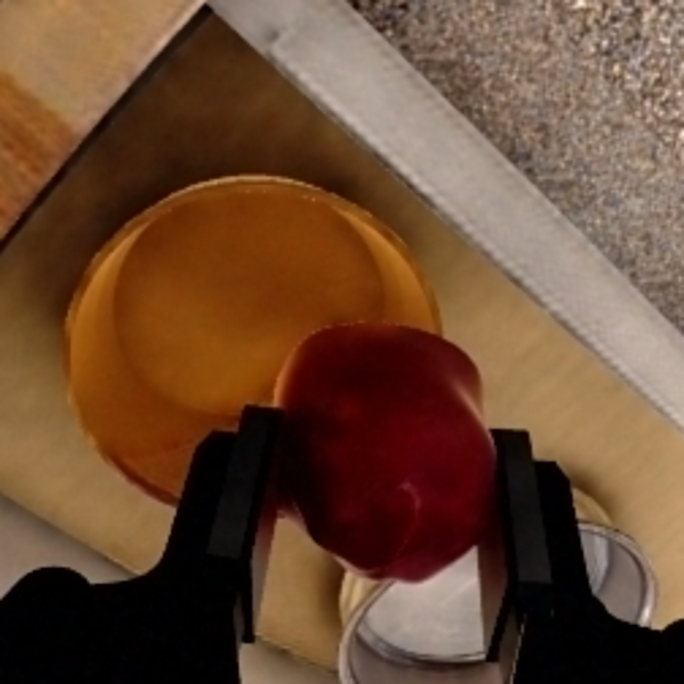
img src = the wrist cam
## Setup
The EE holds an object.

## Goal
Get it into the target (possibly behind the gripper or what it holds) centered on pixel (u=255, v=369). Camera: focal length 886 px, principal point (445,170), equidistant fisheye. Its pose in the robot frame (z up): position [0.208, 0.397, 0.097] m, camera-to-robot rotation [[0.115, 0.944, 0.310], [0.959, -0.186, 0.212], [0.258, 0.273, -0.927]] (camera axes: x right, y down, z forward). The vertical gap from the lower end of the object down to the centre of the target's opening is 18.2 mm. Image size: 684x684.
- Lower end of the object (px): (376,407)
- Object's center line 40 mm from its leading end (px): (403,545)
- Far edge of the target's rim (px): (297,510)
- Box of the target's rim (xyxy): [72, 191, 435, 511]
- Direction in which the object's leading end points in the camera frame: [-0.17, -0.33, 0.93]
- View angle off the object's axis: 35 deg
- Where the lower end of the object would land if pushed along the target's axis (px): (360,364)

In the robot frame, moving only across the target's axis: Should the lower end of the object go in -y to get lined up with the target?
Yes

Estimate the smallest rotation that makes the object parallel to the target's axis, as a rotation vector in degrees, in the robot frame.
[-5, -3, 0]

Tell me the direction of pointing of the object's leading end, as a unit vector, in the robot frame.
[-0.05, 0.09, -0.99]

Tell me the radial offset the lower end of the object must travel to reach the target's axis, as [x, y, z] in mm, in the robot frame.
[-4.1, -22.3, 0.0]

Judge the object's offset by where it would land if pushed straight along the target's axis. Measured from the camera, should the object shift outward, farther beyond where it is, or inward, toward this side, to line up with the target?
Inward

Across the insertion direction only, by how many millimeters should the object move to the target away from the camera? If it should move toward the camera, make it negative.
-4.9 mm

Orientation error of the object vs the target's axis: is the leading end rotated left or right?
Right

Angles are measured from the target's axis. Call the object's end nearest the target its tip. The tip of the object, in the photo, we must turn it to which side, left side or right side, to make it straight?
left

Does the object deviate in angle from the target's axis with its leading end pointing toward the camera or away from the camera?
Toward

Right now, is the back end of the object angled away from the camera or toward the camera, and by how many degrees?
Away from the camera, 2 degrees
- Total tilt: 6 deg
